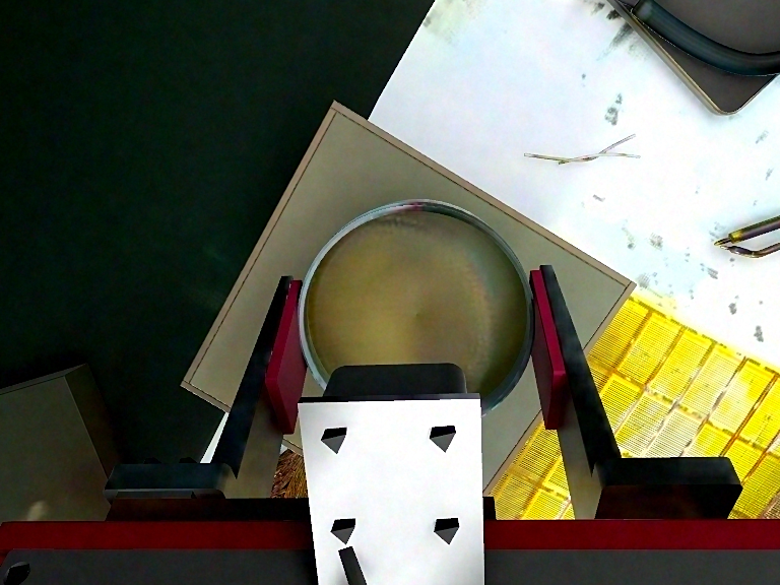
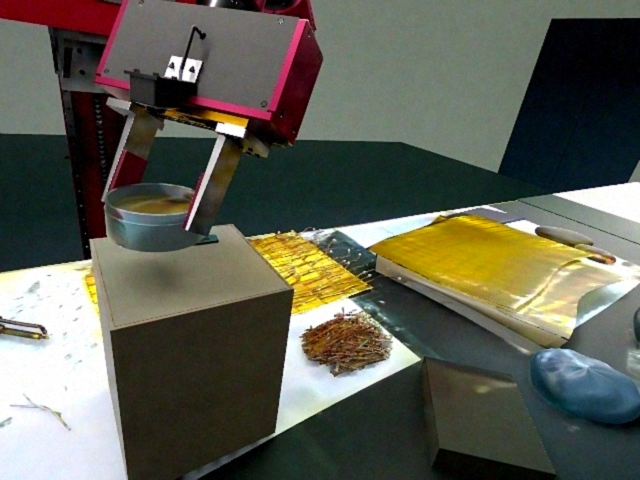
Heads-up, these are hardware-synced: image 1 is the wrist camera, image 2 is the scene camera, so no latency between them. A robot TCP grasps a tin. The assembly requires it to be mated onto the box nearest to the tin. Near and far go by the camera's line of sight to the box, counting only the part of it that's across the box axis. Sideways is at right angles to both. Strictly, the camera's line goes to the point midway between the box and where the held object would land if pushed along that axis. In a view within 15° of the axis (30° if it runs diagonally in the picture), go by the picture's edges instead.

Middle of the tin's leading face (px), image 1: x=418, y=302
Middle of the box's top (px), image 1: x=397, y=337
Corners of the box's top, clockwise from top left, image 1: x=333, y=98, x=639, y=284, x=454, y=546, x=178, y=385
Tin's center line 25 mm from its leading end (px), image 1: x=415, y=322
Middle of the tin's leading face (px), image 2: x=158, y=232
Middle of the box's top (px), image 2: x=187, y=262
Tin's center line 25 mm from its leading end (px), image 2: x=157, y=202
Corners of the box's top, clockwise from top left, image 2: x=88, y=238, x=232, y=223, x=295, y=288, x=109, y=331
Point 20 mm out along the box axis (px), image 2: x=187, y=241
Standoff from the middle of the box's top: 32.8 mm
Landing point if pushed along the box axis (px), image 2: x=160, y=269
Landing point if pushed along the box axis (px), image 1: x=420, y=285
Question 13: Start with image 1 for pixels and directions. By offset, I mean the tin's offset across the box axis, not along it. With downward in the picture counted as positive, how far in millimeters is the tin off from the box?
-21.5 mm
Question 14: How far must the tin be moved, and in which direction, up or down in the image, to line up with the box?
21.5 mm down
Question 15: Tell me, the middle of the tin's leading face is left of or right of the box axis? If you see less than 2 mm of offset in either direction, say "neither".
Right
